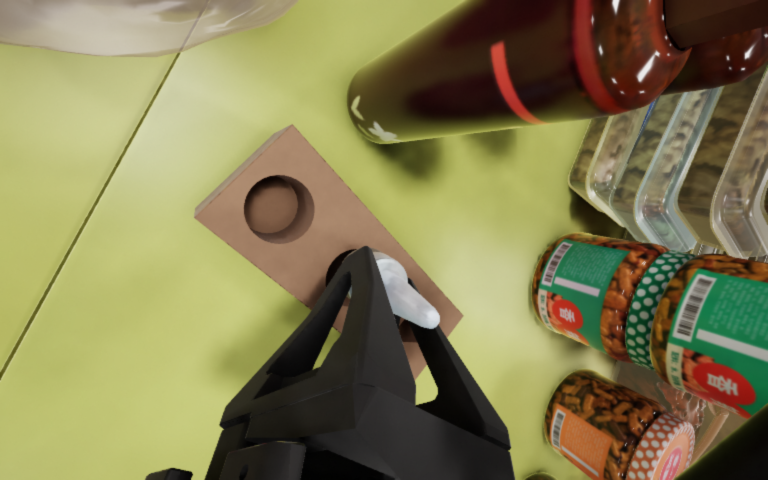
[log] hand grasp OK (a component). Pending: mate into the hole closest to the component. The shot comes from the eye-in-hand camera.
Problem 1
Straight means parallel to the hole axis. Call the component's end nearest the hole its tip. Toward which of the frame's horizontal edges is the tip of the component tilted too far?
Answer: Toward the top edge
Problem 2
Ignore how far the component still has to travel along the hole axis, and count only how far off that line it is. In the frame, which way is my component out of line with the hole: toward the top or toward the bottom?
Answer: top
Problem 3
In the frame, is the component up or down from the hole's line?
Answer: It's up from the line in the frame.
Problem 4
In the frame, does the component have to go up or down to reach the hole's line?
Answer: It has to go down in the frame.
